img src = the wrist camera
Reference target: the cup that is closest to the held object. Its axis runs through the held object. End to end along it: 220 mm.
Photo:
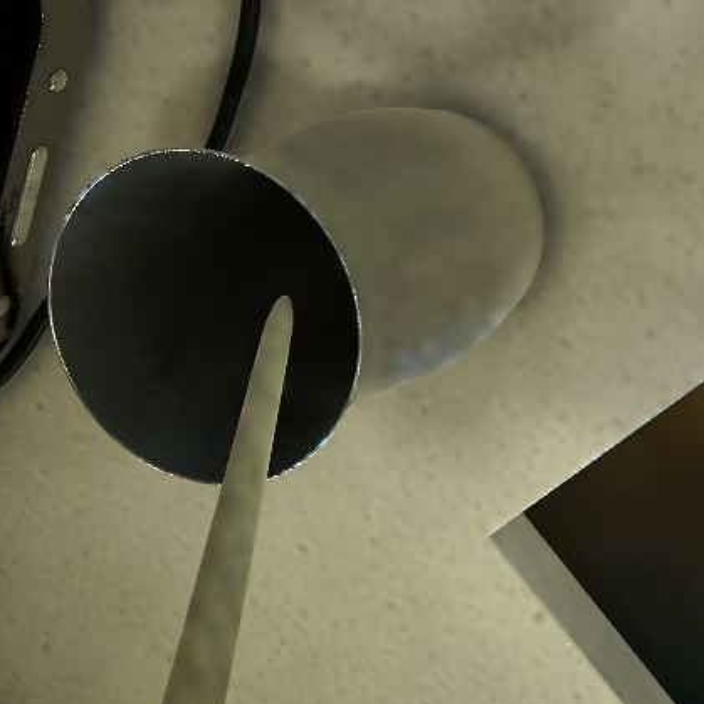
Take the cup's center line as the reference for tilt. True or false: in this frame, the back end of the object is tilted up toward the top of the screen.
False
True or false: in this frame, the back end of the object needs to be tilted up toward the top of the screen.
True
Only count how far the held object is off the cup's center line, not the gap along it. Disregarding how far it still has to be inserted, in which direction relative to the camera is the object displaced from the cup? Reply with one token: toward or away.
toward
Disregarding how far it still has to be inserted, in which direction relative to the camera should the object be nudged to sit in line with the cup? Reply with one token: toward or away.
away
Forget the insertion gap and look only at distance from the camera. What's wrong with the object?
Too close to the camera.
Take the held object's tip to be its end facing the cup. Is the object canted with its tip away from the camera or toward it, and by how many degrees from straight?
Tip away from the camera, 18°
